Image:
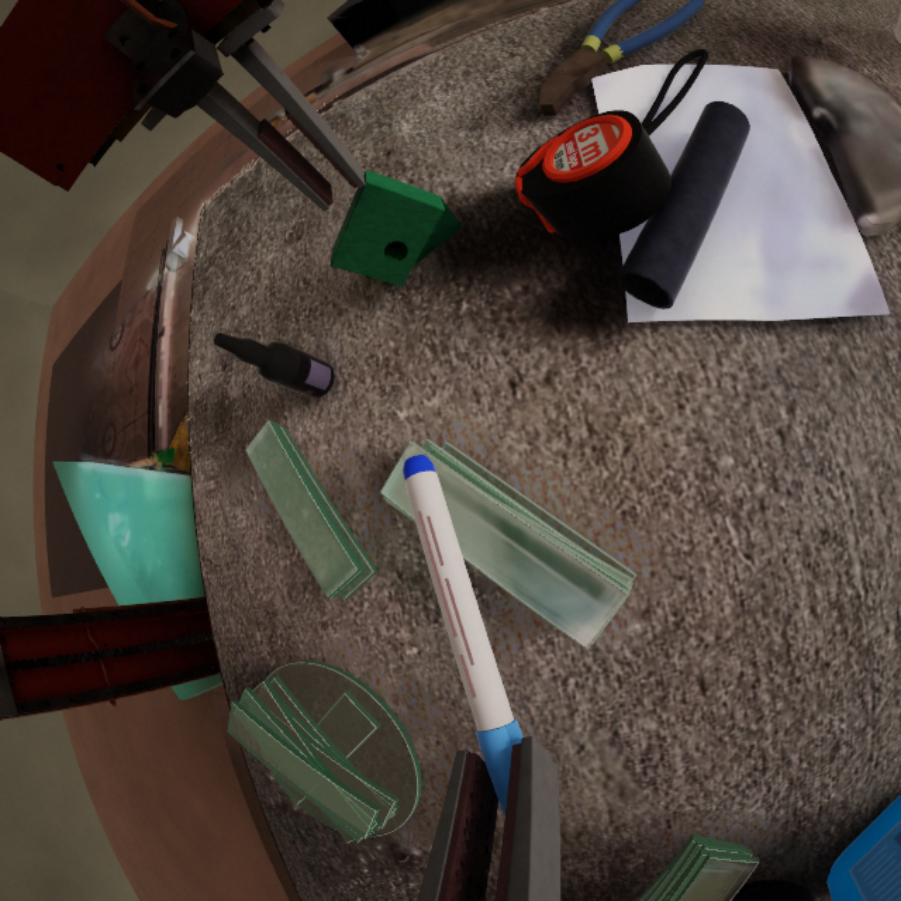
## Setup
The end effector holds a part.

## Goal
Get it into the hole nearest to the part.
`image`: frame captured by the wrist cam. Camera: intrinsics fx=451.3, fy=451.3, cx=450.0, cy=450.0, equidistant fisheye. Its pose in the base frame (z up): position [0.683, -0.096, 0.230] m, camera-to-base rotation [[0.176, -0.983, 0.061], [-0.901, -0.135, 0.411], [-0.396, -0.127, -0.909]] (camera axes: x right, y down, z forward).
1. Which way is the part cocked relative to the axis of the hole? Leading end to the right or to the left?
Left
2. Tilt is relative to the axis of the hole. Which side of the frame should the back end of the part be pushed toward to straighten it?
Left
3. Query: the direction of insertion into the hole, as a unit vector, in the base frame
[0.81, 0.47, -0.34]
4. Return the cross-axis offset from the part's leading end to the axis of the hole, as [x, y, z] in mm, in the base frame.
[-0.2, -1.7, -3.0]
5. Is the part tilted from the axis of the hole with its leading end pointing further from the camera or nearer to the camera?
Nearer
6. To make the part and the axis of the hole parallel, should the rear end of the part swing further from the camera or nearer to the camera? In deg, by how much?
8 deg nearer
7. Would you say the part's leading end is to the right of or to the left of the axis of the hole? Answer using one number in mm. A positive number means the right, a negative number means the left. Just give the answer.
-2.7
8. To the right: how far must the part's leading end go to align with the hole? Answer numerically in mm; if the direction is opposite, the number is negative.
2.7
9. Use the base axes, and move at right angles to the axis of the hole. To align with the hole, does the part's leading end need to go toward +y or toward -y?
-y
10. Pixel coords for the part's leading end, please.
(414, 456)
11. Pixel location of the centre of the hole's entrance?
(396, 251)
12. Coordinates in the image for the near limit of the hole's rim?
(395, 241)
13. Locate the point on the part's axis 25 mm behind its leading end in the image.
(433, 523)
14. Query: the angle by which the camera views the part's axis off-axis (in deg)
65
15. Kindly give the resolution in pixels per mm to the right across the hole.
1.8
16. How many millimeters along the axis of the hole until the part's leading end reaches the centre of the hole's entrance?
141.9 mm
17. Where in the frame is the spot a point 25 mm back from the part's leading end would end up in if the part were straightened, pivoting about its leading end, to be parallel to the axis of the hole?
(423, 521)
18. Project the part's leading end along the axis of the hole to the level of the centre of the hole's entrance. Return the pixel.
(391, 248)
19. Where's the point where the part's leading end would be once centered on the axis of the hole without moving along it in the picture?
(422, 458)
